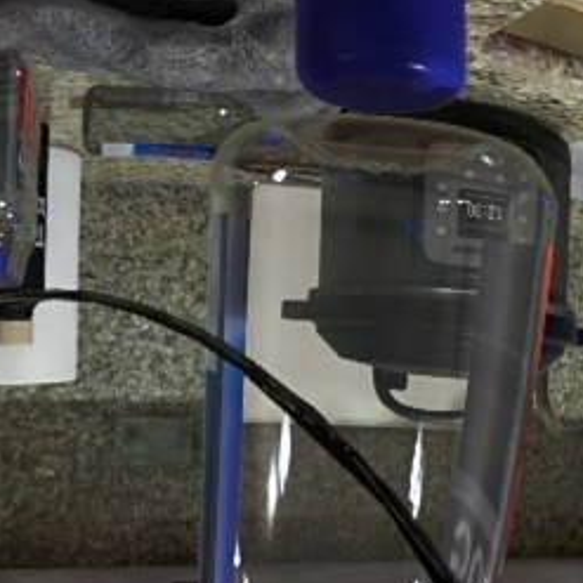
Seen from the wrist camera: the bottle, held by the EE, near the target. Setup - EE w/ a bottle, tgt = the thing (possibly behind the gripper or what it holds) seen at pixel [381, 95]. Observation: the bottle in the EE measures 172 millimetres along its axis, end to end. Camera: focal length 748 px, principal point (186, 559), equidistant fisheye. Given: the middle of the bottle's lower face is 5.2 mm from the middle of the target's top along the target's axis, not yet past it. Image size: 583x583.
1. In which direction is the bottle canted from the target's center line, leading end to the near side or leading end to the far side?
near side
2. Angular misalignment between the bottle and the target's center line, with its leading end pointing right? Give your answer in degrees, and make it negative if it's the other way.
2
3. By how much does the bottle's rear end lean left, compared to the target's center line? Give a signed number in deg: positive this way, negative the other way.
2
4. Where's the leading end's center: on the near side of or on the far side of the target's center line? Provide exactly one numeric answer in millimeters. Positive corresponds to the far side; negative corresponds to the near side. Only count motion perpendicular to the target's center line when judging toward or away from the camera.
8.4
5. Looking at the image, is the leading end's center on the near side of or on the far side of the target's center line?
far side
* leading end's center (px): (381, 133)
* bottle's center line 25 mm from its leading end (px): (374, 260)
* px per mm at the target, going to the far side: 1.7
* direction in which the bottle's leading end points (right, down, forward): [0.02, -0.90, -0.43]
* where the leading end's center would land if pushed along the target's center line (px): (381, 108)
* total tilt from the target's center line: 8°
